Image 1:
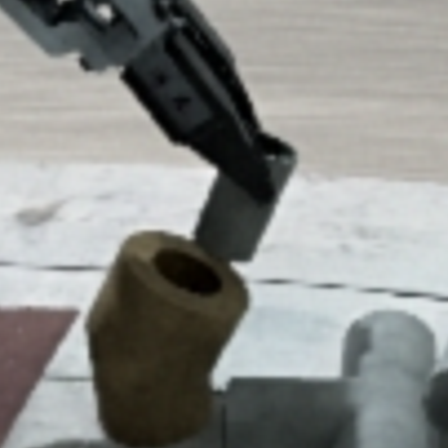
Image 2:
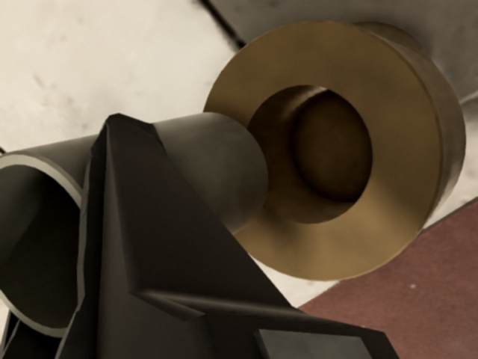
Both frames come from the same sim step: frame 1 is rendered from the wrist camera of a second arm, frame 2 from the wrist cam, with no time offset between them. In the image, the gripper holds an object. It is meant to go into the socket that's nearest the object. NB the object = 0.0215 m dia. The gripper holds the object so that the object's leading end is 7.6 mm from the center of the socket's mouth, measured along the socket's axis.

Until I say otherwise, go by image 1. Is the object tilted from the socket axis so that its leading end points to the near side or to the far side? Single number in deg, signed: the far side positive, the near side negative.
-1
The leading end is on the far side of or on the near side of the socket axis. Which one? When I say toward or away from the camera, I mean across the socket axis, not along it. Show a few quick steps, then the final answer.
Image 1: leading end at (222, 246), socket at (187, 272)
Image 2: leading end at (213, 173), socket at (303, 155)
Let g be the gap along the axis, d the offset away from image 1's camera, and s the offset to the right in image 1
s ≈ 5.8 mm
In image 1 it looks 12.6 mm out along the axis: 0.89 g + 0.46 d = 12.6
In image 2 it looks 15.9 mm out along the axis: 0.4 g + 0.85 d + 0.34 s = 15.9
Solving: g = 7.5 mm, d = 12.8 mm
Answer: Far side
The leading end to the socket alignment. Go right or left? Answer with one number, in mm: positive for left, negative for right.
5.8
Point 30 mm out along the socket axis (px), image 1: (230, 195)
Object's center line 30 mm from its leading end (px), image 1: (257, 166)
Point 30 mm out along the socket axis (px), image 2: (205, 179)
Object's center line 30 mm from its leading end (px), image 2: (87, 226)
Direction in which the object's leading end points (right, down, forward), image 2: [0.47, -0.22, 0.85]
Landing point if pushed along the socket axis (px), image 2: (235, 168)
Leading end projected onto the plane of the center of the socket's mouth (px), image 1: (212, 264)
